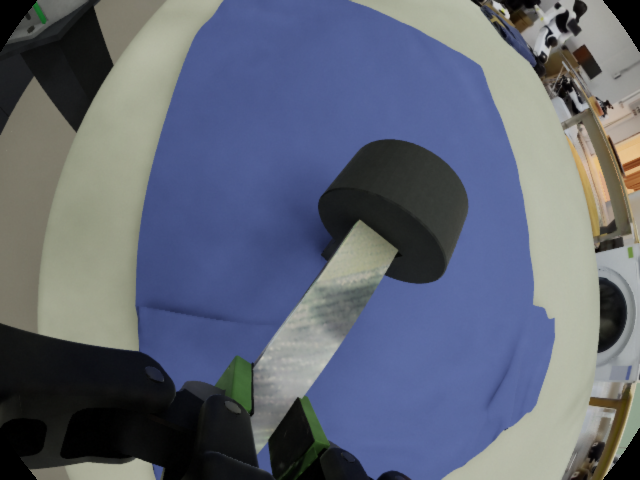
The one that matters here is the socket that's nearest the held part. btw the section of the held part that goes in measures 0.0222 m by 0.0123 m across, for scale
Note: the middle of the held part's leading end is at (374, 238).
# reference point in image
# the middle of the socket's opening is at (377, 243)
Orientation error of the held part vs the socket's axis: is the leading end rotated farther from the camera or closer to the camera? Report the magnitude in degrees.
Closer, 1°
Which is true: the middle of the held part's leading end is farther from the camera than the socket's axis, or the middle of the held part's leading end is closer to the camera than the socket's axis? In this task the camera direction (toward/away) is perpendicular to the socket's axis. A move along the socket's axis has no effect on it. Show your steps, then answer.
Leading end at (374, 238), socket at (377, 243)
Gap along the axis ≈ 0.5 mm
Pushed straight in, it lands at (374, 237)
Its miss has a component of 2.8 px closer to the camera
Scale that way ≈ 0.97 px/mm
Offset = 2.8 / 0.97 = 2.9 mm
=> Closer
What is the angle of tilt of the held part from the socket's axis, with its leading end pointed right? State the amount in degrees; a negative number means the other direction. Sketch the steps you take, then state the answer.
Leading end at (374, 238)
50 mm back along its center line: (311, 332)
If it were straight, that would be at (312, 333)
The difference has a component of 1.0 px left
At about 2.47 px/mm, that's 1.0 / 2.47 = 0.4 mm
Its rear end leans asin(0.4 / 50) = 0° that way
=> 0
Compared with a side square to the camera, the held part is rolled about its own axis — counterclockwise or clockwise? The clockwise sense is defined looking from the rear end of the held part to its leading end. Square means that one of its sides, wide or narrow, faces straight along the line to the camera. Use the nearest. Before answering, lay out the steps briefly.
Across its leading end, its midline runs from (355, 223) to (392, 253)
Square to the camera, that would run from (353, 225) to (394, 251)
So it's rolled about 12° clockwise
=> Clockwise
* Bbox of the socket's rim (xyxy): [353, 223, 403, 259]
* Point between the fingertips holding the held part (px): (259, 397)
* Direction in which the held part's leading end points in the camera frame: [0.56, -0.76, 0.32]
